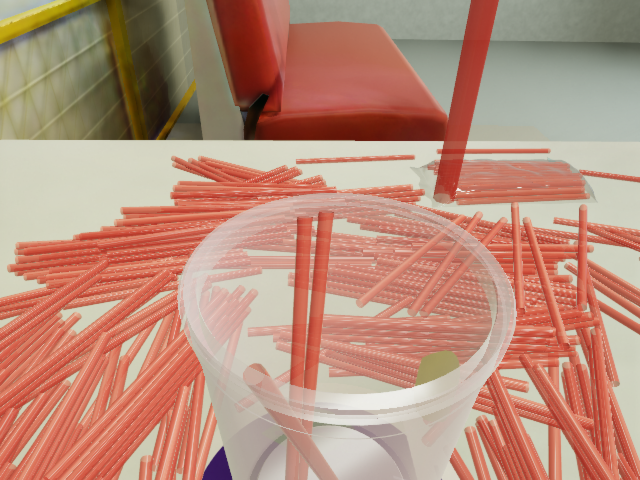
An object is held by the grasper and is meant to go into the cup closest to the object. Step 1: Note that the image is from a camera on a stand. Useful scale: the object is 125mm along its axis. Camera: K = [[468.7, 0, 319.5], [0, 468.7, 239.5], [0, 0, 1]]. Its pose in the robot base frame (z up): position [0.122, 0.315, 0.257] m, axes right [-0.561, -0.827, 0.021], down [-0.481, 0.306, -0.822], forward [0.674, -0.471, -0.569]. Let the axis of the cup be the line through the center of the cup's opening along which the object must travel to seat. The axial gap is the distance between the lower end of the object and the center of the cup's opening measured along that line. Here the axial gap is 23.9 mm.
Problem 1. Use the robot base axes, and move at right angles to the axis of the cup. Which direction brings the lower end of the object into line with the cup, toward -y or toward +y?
+y

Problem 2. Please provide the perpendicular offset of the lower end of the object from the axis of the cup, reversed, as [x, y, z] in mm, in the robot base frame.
[13.0, 20.6, 0.0]

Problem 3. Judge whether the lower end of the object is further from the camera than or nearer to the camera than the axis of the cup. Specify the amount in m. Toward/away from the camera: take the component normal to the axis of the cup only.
further, 0.0056 m

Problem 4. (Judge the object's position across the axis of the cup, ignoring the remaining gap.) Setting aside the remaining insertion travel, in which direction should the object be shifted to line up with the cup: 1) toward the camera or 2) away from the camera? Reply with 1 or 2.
1

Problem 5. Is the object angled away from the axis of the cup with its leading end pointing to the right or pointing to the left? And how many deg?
left, 0.5 deg

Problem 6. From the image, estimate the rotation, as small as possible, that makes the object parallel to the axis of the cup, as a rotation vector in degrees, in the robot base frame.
[0, 1, 0]

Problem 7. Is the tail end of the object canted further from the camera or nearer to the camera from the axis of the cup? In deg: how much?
nearer, 0.4 deg

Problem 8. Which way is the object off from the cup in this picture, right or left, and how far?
Right, 23.7 mm

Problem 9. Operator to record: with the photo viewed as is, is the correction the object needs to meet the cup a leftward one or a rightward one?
Leftward

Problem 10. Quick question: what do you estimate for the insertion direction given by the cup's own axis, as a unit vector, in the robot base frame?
[0.00, 0.00, -1.00]

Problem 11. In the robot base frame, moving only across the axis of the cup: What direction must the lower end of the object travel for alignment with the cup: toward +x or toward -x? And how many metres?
+x, 0.0130 m

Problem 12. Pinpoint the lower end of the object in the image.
[443, 198]

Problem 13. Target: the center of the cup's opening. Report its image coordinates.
[345, 271]

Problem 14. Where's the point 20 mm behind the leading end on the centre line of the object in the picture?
[459, 124]

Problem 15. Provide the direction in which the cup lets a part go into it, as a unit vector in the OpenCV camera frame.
[-0.02, 0.82, 0.57]

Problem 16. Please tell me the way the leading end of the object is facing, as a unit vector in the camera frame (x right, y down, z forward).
[-0.03, 0.82, 0.58]

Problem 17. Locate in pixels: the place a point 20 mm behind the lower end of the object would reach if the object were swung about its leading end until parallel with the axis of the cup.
[458, 124]

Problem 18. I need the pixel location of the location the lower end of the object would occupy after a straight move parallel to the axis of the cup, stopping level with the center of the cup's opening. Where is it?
[429, 270]
